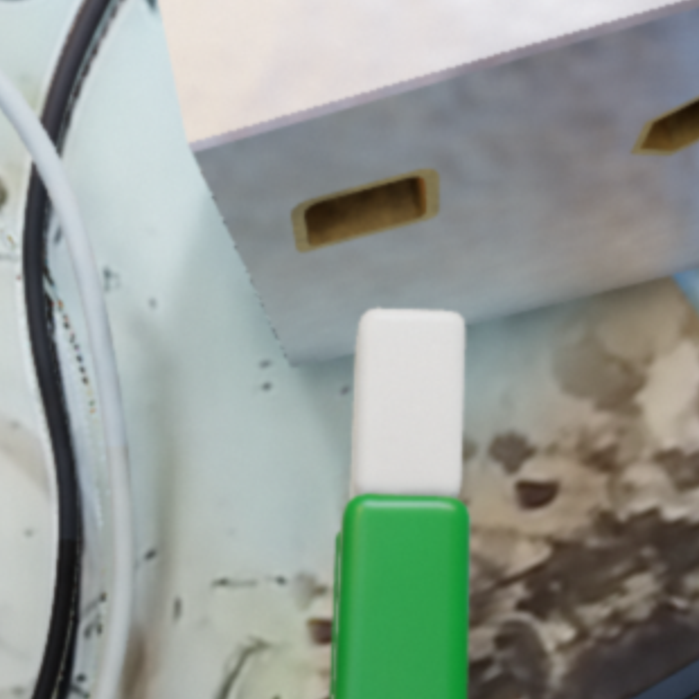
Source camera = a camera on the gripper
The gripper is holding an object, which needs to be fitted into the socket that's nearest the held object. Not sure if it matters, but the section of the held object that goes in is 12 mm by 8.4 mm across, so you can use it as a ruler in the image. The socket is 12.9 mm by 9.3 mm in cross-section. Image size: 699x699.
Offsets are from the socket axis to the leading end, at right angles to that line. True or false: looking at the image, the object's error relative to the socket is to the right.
True

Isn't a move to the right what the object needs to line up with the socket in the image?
No

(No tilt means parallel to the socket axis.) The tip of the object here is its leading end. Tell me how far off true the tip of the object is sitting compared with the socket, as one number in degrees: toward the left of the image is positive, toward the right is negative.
-12°

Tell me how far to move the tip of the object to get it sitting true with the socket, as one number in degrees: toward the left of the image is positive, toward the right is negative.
12°

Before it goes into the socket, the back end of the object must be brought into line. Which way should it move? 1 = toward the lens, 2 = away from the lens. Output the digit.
2

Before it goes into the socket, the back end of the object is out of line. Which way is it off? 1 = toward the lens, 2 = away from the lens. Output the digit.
1

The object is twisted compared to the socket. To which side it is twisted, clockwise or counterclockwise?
Clockwise

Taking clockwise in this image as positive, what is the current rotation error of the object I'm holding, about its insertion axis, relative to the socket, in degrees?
+7°

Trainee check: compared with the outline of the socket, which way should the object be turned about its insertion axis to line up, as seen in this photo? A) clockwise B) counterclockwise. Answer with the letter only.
B

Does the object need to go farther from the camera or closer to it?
Farther from the camera, by 8.8 mm.
